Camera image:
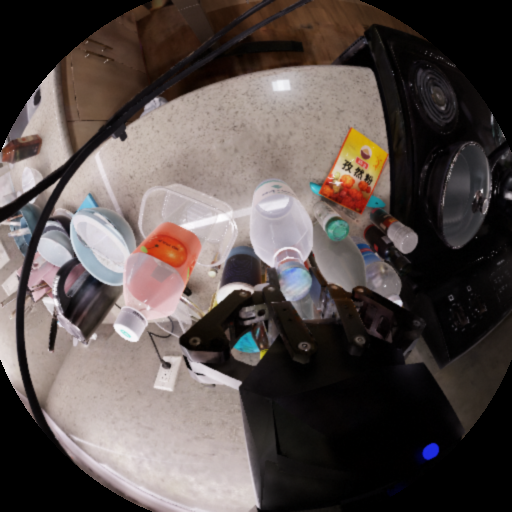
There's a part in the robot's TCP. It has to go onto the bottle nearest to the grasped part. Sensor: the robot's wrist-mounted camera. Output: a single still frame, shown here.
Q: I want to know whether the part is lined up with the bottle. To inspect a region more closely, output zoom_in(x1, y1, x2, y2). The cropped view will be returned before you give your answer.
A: zoom_in(240, 230, 340, 330)
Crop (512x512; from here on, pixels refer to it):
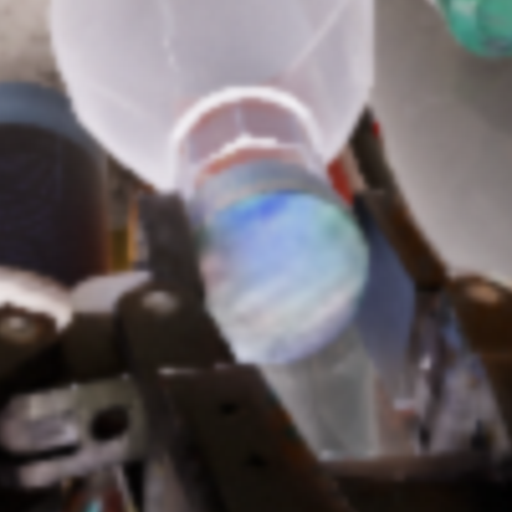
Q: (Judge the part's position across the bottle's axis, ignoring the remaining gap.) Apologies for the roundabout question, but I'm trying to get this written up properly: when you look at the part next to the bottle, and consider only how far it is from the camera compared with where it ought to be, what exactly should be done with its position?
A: Move it closer to the camera
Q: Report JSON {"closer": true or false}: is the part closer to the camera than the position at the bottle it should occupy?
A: {"closer": false}
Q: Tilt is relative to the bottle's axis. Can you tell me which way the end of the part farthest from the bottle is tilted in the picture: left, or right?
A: Right
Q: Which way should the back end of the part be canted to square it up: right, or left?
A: It should be canted left.
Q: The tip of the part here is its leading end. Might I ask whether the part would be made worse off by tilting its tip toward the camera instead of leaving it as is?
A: No
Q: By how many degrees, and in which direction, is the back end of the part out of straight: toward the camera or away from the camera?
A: 15°, toward the camera
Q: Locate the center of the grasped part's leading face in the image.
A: [262, 246]
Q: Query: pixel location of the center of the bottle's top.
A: [255, 200]
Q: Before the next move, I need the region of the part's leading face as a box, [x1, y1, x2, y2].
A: [169, 158, 353, 328]
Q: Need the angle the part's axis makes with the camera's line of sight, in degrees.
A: 26°
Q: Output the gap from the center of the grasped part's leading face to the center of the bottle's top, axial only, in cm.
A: 0.60 cm
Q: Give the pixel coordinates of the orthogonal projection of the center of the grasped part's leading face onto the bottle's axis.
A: [259, 220]
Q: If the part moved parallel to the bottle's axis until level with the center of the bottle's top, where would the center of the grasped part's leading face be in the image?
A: [258, 225]
